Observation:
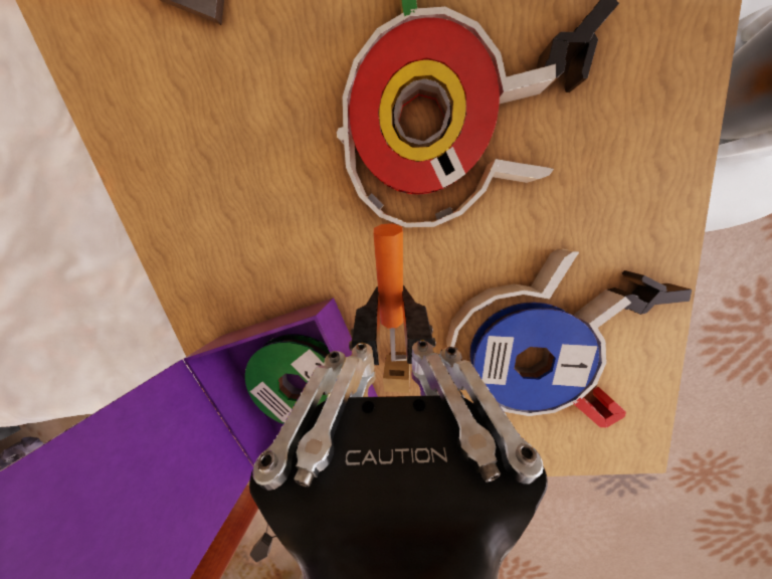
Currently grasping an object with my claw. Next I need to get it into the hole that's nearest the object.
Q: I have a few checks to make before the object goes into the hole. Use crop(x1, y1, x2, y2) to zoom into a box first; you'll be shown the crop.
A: crop(330, 290, 440, 400)
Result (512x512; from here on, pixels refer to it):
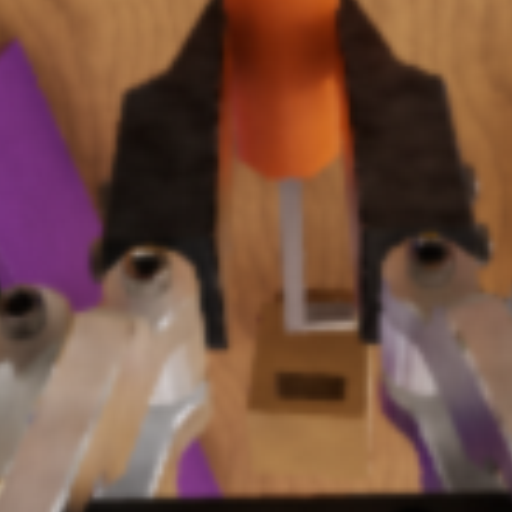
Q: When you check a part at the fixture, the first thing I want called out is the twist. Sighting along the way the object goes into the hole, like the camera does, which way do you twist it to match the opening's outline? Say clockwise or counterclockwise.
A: clockwise
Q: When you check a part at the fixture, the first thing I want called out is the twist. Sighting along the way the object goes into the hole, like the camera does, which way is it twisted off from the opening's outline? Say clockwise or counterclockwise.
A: counterclockwise
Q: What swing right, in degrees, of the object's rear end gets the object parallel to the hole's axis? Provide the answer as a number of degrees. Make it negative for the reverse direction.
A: -1
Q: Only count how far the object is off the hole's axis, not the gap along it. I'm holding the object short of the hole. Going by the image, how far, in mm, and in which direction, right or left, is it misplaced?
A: 3 mm, right
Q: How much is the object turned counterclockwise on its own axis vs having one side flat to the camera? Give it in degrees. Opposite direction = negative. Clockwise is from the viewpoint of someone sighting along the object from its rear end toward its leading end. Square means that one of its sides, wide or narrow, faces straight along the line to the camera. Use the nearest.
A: 3
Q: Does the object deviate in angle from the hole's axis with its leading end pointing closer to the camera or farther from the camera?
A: Farther
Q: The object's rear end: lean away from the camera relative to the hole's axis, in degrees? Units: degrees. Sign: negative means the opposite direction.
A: -2
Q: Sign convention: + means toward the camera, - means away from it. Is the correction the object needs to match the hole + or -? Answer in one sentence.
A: The correction is -.
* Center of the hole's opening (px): [309, 386]
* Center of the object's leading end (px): [320, 320]
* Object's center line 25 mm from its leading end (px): [318, 237]
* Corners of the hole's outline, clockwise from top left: [275, 371], [346, 375], [345, 402], [272, 397]
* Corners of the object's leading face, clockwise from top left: [284, 311], [354, 308], [357, 329], [285, 333]
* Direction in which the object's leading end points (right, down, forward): [0.05, 0.79, 0.62]
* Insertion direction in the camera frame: [0.06, 0.81, 0.59]
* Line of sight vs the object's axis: 35 deg
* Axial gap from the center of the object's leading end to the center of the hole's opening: 26 mm
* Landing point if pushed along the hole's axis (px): [323, 398]
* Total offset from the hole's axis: 4 mm
